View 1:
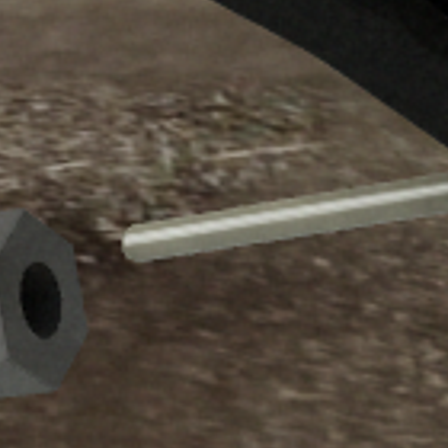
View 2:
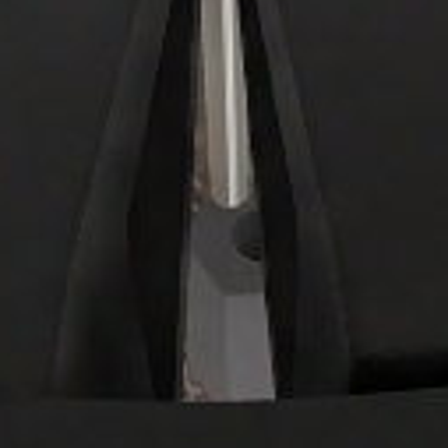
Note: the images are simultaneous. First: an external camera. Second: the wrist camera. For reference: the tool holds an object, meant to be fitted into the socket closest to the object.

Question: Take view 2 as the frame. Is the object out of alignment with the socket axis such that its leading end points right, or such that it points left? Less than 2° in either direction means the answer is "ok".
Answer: ok
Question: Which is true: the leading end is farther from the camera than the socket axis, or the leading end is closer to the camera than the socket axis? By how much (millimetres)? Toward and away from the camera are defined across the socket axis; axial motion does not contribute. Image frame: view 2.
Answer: closer, 3 mm
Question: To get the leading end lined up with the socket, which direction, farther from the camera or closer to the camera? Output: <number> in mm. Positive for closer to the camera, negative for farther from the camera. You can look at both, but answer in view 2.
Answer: -3
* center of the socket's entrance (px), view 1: [41, 299]
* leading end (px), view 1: [128, 244]
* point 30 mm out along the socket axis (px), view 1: [255, 269]
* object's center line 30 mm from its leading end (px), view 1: [351, 208]
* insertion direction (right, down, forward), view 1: [-0.86, 0.09, 0.51]
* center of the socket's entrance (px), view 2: [269, 234]
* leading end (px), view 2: [229, 197]
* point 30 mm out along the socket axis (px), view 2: [271, 84]
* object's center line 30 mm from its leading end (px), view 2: [223, 28]
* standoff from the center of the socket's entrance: 12 mm
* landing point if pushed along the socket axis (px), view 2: [231, 252]
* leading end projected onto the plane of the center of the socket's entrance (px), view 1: [46, 257]
